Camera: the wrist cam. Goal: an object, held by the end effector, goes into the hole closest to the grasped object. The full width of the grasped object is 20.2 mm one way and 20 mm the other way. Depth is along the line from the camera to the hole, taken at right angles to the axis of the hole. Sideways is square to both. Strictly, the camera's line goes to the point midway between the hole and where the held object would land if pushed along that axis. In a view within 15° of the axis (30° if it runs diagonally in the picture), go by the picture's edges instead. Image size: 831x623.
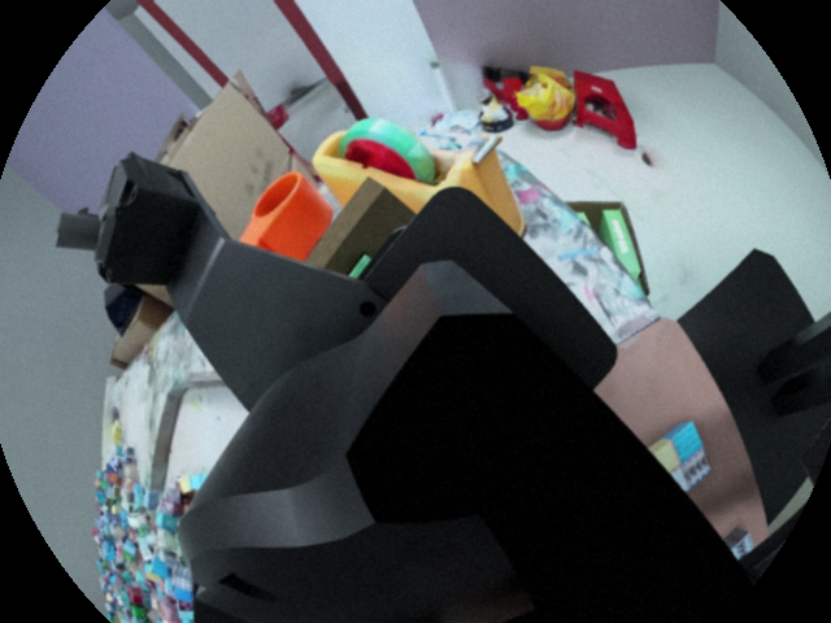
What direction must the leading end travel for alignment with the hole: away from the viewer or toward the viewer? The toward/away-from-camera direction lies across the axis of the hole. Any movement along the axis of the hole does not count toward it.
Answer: Away

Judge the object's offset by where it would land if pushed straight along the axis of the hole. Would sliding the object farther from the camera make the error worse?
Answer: No

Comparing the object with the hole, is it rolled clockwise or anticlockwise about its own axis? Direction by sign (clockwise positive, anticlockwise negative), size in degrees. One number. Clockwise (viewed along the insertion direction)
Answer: -0.5

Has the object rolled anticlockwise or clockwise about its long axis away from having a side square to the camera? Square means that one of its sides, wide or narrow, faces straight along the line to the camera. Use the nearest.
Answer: Anticlockwise

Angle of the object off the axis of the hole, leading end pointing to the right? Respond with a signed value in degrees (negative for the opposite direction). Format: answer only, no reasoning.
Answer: -4.0

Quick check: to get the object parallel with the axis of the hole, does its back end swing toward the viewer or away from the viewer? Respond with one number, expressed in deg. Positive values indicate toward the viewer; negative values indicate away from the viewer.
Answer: 13.9

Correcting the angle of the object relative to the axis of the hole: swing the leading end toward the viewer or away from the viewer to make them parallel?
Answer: Away
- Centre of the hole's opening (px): (364, 271)
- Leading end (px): (363, 271)
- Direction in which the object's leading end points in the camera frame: [-0.68, -0.66, 0.32]
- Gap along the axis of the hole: 2.9 mm
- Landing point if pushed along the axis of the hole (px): (361, 268)
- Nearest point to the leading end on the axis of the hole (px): (366, 274)
